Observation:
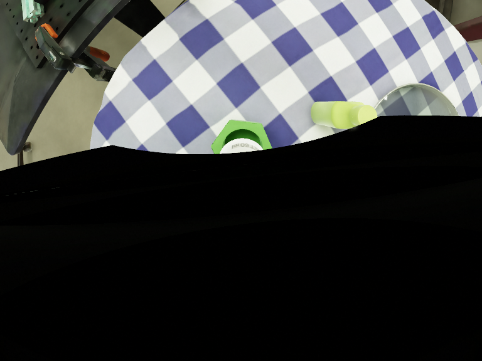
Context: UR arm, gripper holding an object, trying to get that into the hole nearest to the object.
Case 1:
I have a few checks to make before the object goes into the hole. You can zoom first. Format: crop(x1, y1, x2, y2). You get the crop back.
crop(180, 110, 280, 210)
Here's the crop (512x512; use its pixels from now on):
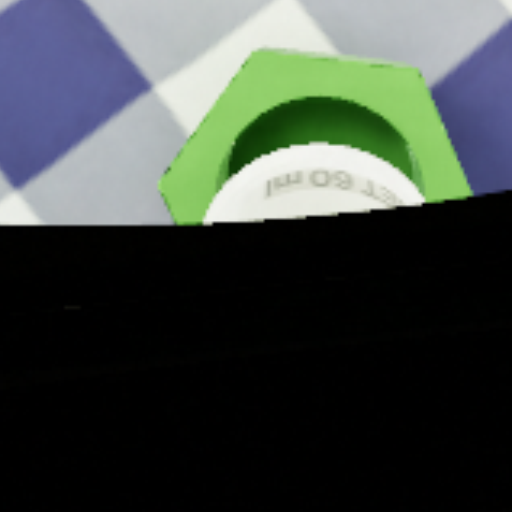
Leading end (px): (318, 257)
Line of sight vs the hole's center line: 8 degrees
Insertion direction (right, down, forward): [0.01, -0.27, 0.96]
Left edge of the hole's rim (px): (214, 201)
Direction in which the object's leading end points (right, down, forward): [-0.01, -0.49, 0.87]
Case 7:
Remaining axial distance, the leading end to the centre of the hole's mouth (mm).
Hard to tell when looking along the axis: probably 21 to 48 mm. A side view would help.
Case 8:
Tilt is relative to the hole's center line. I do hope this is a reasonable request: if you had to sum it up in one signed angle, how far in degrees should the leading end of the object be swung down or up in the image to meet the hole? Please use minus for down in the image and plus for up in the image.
-14°
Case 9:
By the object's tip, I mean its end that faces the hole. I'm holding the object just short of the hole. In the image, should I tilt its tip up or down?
Down
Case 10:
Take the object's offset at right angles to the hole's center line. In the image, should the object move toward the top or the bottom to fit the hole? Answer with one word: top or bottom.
top
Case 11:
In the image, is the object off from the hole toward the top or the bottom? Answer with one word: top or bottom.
bottom
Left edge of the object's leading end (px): (197, 258)
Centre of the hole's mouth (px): (320, 201)
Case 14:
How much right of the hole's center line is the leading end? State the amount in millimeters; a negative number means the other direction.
0
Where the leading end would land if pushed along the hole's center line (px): (318, 223)
